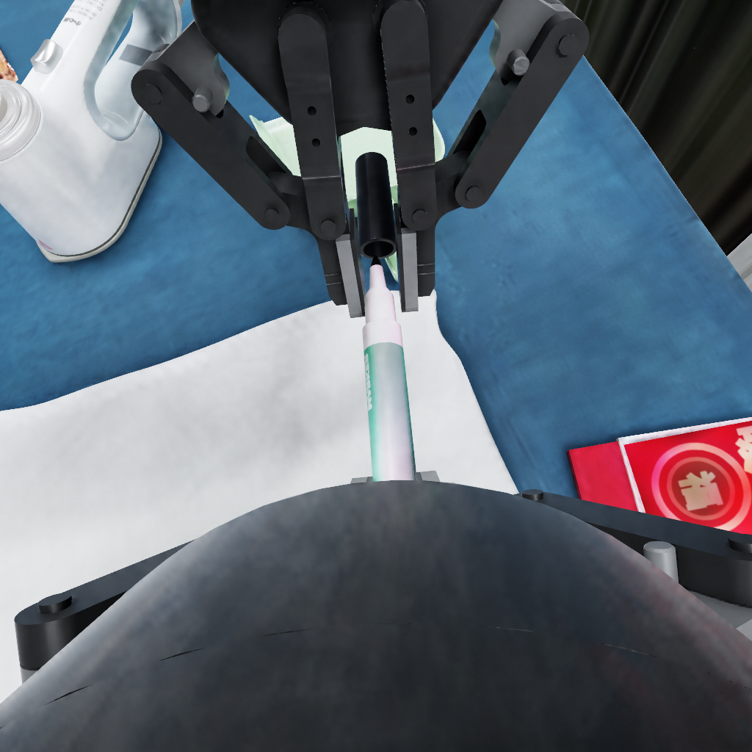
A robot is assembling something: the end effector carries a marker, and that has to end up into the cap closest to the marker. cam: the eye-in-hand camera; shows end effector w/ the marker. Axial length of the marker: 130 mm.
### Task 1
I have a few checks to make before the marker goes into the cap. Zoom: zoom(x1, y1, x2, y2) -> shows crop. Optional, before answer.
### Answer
zoom(320, 210, 440, 330)
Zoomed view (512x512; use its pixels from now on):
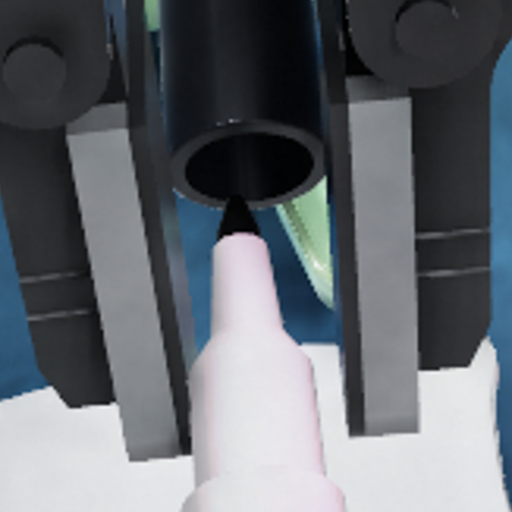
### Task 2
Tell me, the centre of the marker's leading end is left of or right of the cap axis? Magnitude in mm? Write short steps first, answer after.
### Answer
Leading end at [235, 199], cap at [249, 168]
Gap along the axis ≈ 3.0 mm
Pushed straight in, it lands at [233, 172]
Its miss has a component of 15.9 px left
Scale that way ≈ 10.49 px/mm
Offset = 15.9 / 10.49 = 1.5 mm
Final answer: 1.5 mm left
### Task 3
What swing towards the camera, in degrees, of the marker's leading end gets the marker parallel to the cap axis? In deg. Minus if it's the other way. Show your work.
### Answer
If it were straight, the marker would be seen about 59° from end-on
It's seen about 52° from end-on
Its tail end leans 59 - 52 = 7° towards the camera, so its leading end points away from the camera
Final answer: 7
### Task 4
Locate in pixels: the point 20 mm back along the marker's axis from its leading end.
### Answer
[251, 375]
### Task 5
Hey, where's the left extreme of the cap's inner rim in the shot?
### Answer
[184, 174]
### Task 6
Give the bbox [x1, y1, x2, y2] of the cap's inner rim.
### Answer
[184, 132, 313, 202]
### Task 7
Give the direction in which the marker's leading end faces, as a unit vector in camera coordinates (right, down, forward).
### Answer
[-0.07, -0.90, 0.43]
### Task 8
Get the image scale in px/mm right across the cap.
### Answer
10.5
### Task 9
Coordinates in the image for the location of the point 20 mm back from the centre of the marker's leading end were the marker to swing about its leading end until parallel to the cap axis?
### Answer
[251, 389]
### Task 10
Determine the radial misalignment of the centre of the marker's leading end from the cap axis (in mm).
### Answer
1.6
